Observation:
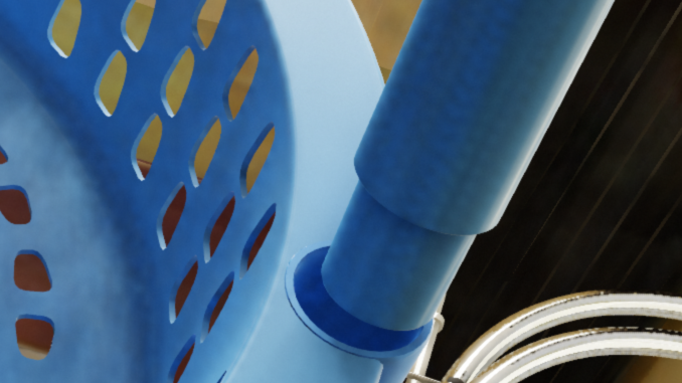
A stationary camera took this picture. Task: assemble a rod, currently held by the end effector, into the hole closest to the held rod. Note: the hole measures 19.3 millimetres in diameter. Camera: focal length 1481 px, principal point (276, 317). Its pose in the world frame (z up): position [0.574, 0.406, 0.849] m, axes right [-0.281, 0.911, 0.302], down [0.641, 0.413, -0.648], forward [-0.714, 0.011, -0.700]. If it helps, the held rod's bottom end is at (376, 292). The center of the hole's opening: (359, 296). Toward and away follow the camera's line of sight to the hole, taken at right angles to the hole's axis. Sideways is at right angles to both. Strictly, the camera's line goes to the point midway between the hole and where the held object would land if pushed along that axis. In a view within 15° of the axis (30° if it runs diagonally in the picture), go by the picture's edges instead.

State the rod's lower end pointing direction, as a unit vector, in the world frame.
[0.18, 0.02, -0.98]

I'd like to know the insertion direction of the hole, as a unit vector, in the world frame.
[0.00, 0.00, -1.00]

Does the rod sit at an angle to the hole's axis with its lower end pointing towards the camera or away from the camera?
towards

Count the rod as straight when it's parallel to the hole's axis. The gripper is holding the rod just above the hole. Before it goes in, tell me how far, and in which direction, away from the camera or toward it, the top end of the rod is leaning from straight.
10 degrees, away from the camera

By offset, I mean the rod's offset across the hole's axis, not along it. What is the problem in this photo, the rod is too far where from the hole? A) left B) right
B

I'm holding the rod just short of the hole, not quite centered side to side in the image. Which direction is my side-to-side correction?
Leftward.

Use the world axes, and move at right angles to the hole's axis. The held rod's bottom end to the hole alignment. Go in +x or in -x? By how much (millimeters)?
+x, 0.1 mm

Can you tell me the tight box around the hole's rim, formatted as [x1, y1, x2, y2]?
[295, 246, 423, 349]

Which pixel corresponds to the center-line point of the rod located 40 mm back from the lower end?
(493, 48)

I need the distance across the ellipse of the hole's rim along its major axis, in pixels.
137 px

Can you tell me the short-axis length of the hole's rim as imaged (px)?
92 px

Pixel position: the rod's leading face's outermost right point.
(431, 319)

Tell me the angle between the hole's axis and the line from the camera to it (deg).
48°

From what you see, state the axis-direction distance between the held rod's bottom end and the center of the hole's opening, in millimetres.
2.0 mm

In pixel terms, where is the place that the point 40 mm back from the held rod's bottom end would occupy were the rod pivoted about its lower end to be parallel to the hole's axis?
(491, 76)

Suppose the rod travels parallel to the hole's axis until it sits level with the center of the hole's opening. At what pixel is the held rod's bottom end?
(371, 301)
